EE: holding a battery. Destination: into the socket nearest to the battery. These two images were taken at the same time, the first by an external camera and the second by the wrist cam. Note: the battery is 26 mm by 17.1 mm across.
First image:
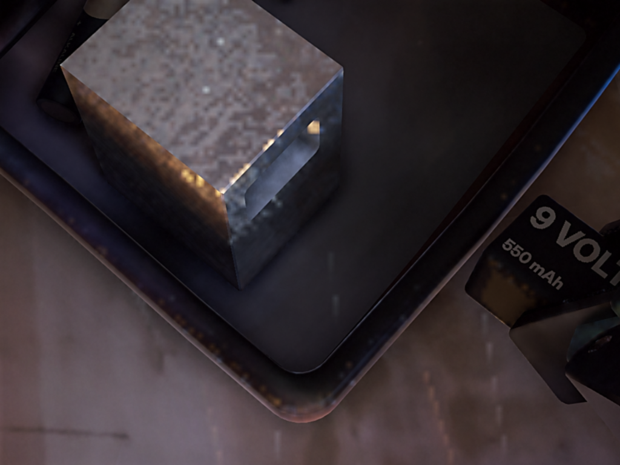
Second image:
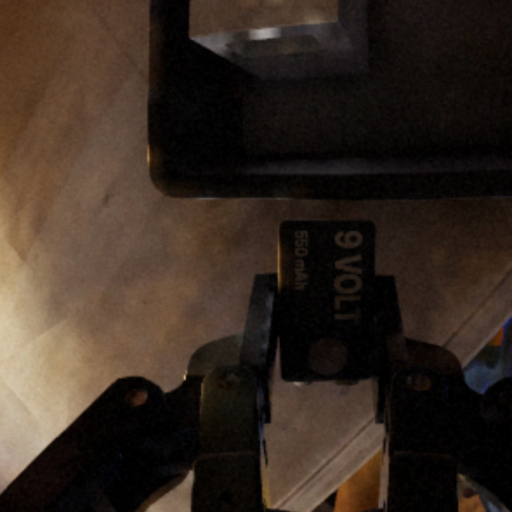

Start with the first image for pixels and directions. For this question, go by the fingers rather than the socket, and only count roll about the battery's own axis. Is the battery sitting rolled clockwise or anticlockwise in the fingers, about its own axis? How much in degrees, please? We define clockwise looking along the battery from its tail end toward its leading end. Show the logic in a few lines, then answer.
Across its leading end, its midline runs from [470, 271] to [531, 210]
Square in the fingers, that would run from [468, 274] to [533, 207]
So it's rolled about 6° clockwise
So: 6° clockwise
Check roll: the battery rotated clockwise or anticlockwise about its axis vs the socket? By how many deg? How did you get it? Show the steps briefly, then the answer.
Across its leading end, its midline runs from [470, 271] to [531, 210]
Matched to the socket, that would run from [466, 279] to [535, 201]
So it's rolled about 18° clockwise
So: 18° clockwise
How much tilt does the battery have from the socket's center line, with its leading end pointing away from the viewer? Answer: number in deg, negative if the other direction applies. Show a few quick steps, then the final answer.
If it were straight, the battery would be seen about 83° from end-on
It's seen about 81° from end-on
Its tail end leans 83 - 81 = 2° toward the viewer, so its leading end points away from the viewer
So: +2
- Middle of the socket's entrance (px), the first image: [283, 169]
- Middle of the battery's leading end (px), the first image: [501, 240]
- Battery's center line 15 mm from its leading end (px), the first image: [554, 280]
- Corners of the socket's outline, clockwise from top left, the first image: [319, 114], [319, 148], [248, 223], [243, 192]
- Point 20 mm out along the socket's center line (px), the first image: [346, 218]
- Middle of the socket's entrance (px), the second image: [275, 46]
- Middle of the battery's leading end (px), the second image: [325, 219]
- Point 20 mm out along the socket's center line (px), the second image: [275, 110]
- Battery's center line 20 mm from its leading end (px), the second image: [325, 289]
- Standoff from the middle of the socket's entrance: 52.5 mm
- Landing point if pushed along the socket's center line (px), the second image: [323, 35]
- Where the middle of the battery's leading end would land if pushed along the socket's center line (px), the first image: [327, 109]
